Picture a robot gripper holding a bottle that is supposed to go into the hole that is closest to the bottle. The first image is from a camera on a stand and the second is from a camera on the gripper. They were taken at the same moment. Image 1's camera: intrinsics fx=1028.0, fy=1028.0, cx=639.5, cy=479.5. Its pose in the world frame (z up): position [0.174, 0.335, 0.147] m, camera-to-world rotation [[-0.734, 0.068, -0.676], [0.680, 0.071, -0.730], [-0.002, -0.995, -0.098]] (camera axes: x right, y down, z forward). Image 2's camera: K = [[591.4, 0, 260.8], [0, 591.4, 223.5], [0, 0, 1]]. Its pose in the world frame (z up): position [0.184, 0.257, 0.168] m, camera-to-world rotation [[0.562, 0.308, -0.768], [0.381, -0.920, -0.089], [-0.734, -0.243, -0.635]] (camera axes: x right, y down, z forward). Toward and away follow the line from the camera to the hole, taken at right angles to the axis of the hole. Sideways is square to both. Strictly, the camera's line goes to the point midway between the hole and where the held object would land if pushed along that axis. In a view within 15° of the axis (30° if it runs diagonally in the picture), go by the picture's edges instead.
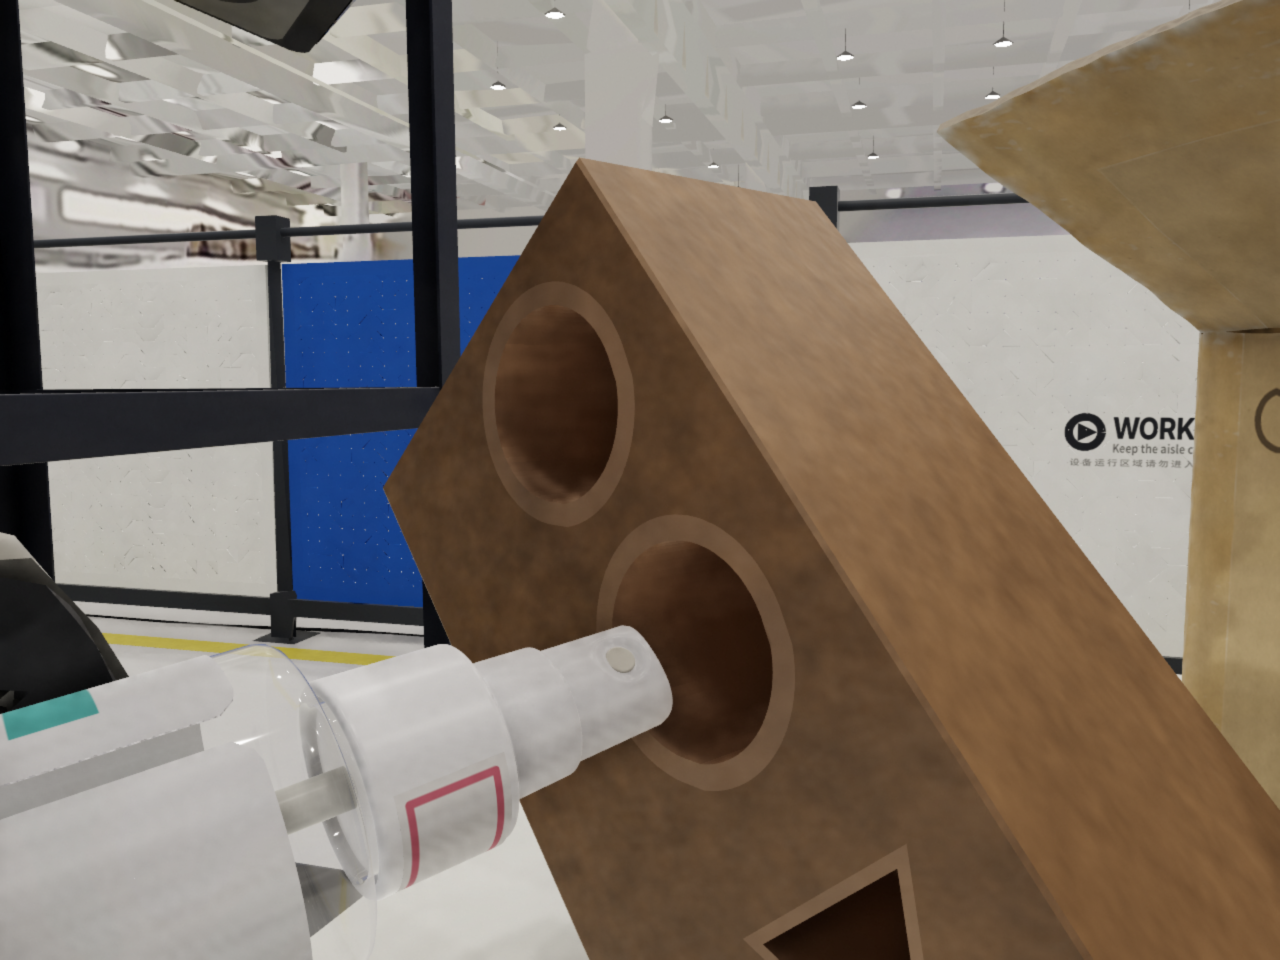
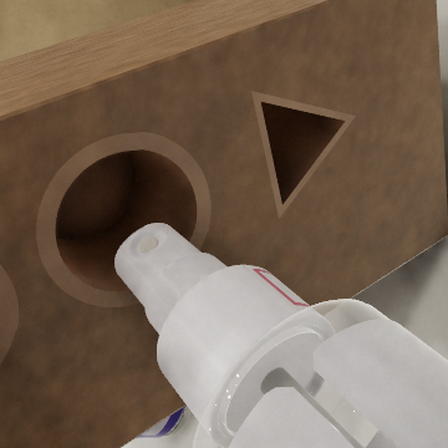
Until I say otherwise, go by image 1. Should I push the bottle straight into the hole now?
No. Swing the bottle's tail end 5 deg toward the top of the picture and 10 deg toward the viewer, pivoting on its leading end. Move the bottle 5.1 mm toward the viewer. Then guide it straight in.
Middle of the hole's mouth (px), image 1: [685, 651]
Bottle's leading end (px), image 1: [643, 673]
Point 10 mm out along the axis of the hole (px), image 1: [633, 665]
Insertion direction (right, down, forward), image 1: [0.73, -0.07, 0.68]
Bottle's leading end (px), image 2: [145, 250]
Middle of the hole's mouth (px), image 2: [131, 222]
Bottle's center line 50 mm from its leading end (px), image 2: [299, 407]
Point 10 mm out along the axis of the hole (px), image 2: [150, 238]
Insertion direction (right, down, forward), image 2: [-0.56, -0.31, 0.77]
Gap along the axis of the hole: 4.3 mm
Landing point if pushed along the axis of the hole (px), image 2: [137, 244]
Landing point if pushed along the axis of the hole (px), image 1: [665, 667]

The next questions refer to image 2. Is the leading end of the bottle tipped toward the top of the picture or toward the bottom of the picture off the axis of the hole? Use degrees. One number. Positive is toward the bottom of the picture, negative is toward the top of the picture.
-4

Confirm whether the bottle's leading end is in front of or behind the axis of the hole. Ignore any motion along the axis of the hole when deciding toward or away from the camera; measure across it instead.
Behind

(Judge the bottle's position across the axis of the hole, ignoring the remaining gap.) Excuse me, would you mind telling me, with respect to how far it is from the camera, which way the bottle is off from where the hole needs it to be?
Too far from the camera
